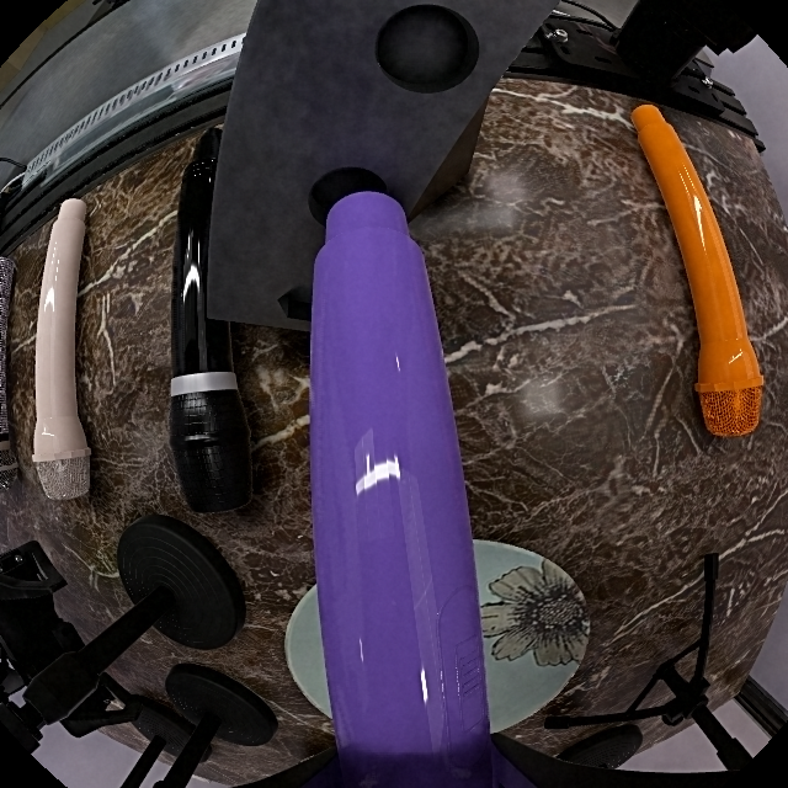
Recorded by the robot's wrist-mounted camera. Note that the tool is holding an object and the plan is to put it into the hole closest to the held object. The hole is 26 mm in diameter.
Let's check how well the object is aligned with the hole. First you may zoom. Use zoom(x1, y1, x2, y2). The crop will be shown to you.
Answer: zoom(190, 80, 570, 460)
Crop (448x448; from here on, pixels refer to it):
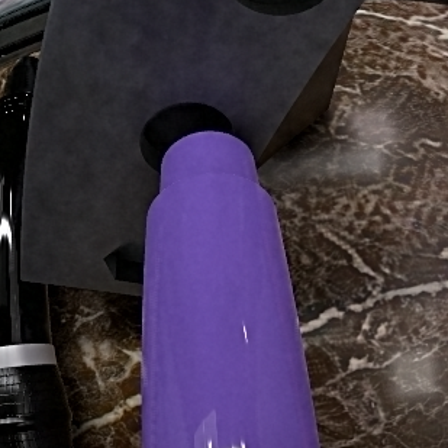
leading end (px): (207,165)
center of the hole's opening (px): (187,143)
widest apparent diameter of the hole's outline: 96 px
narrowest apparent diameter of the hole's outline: 76 px
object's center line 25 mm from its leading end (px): (212,232)
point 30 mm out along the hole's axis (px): (190,216)
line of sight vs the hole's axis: 33°
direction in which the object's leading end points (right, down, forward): [-0.09, -0.93, 0.36]
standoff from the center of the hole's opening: 4 mm
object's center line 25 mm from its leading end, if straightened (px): (213,227)
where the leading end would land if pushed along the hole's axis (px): (207,157)
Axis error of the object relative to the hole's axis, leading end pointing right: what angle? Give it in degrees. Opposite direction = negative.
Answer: 0
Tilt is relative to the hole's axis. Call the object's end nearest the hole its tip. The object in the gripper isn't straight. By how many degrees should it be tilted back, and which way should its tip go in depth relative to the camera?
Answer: 4°, tip away from the camera
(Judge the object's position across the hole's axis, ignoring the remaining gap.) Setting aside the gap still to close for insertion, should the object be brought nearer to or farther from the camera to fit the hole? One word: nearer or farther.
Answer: nearer
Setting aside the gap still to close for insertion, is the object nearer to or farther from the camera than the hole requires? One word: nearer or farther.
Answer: farther
